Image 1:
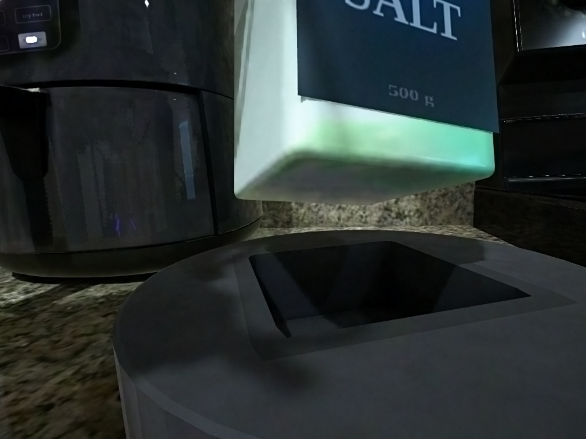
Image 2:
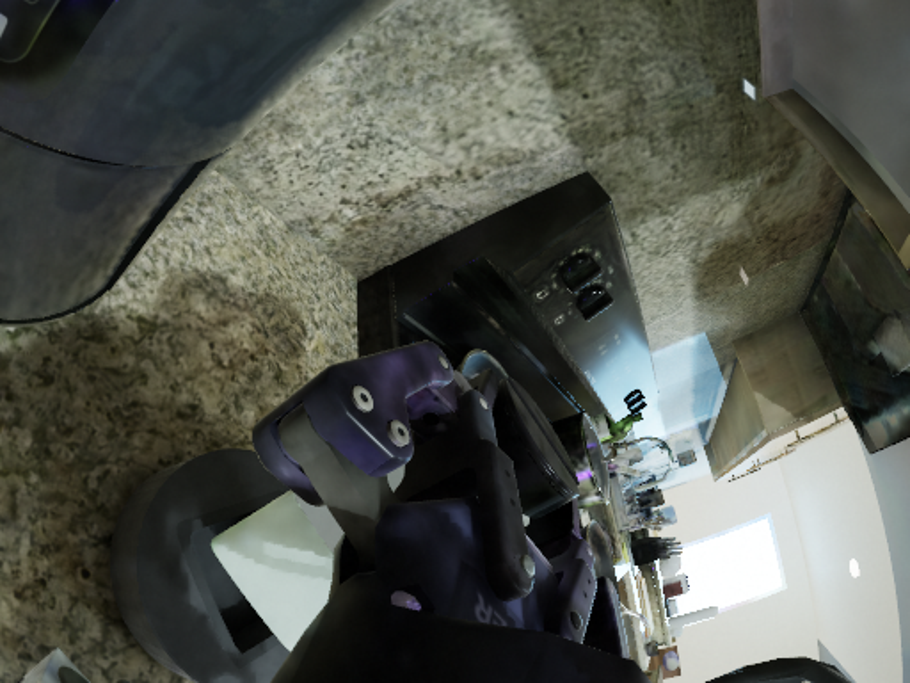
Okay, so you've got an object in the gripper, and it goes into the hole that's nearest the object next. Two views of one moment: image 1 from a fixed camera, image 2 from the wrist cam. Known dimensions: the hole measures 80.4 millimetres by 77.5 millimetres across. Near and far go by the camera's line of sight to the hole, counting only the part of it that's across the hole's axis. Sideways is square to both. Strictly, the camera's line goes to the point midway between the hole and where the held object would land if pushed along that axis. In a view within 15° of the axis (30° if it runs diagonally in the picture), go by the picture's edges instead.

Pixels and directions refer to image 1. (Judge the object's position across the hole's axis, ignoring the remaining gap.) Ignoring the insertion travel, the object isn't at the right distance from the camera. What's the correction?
Bring it closer to the camera.
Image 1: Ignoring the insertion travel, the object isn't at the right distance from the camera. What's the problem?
It's too far from the camera.
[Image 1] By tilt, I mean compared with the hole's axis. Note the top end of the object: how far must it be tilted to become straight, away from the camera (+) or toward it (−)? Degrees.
-15°
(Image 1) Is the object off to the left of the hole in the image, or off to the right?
It's off to the left.
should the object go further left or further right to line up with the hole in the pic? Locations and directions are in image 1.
further right
